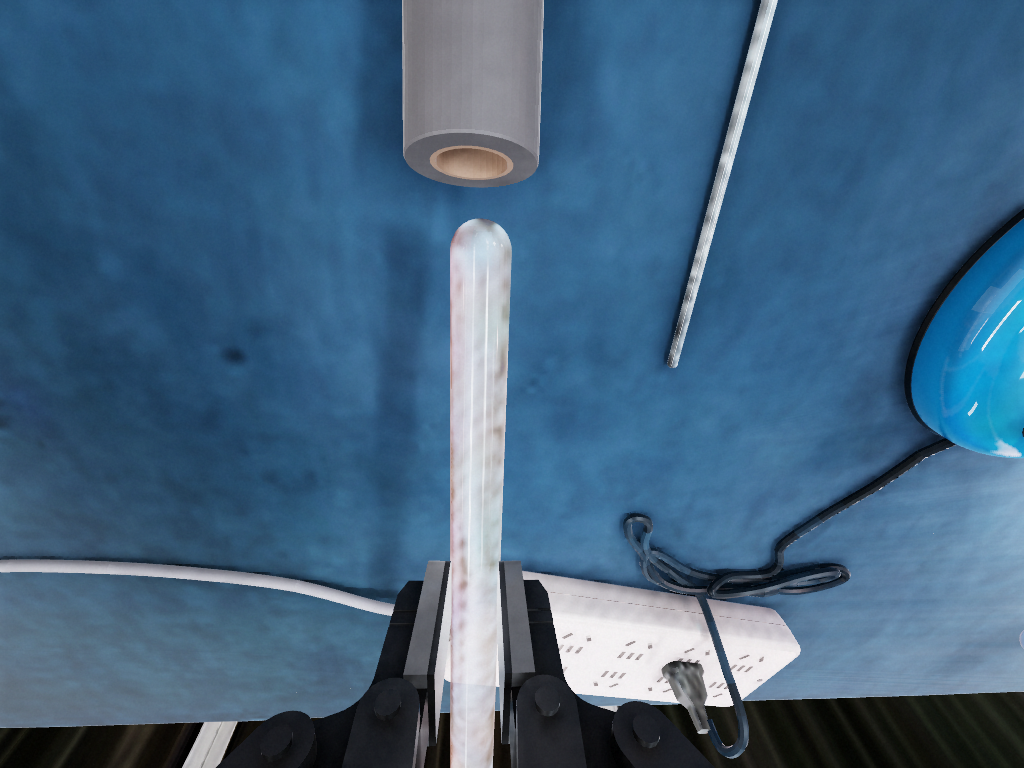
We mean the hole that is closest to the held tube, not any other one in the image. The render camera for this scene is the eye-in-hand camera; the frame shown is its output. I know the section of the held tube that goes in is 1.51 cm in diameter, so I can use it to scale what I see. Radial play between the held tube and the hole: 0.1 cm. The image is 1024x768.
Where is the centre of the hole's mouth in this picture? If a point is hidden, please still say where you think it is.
(471, 164)
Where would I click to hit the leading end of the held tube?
(481, 218)
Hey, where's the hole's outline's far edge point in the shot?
(472, 177)
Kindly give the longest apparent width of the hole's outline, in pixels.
73
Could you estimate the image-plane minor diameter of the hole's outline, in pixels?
29
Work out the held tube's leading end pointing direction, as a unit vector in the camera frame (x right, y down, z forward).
[0.04, -0.96, -0.26]
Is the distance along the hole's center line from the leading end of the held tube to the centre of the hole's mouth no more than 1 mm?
No
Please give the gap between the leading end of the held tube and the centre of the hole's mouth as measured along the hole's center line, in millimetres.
12
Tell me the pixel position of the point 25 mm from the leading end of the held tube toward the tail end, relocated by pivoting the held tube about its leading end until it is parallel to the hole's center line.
(480, 322)
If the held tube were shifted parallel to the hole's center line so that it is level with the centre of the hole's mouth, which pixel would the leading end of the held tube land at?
(482, 165)
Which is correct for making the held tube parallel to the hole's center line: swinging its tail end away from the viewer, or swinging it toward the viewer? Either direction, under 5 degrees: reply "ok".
Toward
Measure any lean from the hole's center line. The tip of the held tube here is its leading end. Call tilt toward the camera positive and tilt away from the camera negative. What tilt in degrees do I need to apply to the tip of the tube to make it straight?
-9°
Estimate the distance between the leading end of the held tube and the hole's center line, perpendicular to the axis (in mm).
3
